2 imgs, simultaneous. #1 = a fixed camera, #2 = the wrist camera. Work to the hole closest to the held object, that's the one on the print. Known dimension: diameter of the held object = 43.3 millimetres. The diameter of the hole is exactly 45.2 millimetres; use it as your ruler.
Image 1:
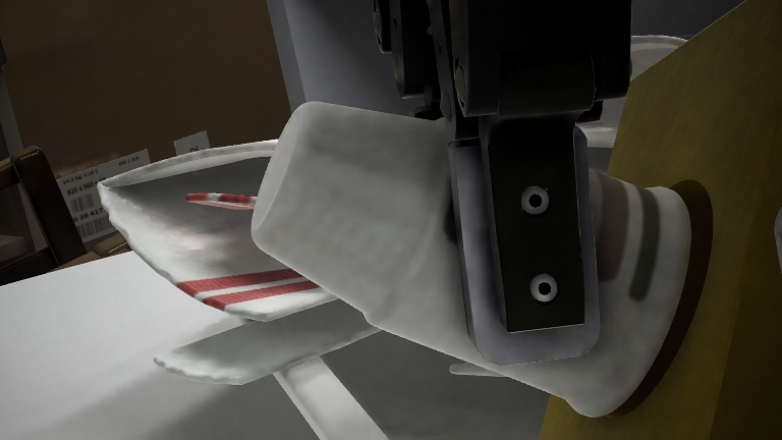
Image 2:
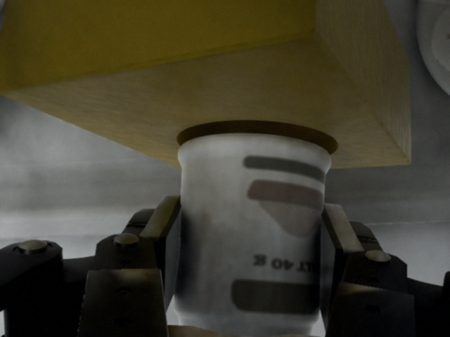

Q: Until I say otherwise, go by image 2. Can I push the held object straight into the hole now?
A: No. Move the held object 2.2 mm toward the viewer. Then slide it straight in.
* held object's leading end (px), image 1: (632, 304)
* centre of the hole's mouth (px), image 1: (648, 297)
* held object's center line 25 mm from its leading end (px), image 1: (506, 257)
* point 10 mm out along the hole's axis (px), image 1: (599, 279)
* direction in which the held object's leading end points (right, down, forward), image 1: [0.92, 0.34, 0.21]
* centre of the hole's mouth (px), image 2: (256, 145)
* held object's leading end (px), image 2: (254, 154)
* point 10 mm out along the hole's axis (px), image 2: (254, 180)
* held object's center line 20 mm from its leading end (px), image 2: (250, 224)
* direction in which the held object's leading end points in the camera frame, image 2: [0.06, -0.97, 0.23]
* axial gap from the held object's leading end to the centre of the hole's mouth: 2.2 mm
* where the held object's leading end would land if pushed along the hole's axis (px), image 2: (254, 147)
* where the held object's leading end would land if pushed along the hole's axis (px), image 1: (643, 308)

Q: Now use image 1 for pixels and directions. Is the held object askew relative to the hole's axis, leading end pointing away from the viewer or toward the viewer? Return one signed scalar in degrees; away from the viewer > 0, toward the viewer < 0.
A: 0
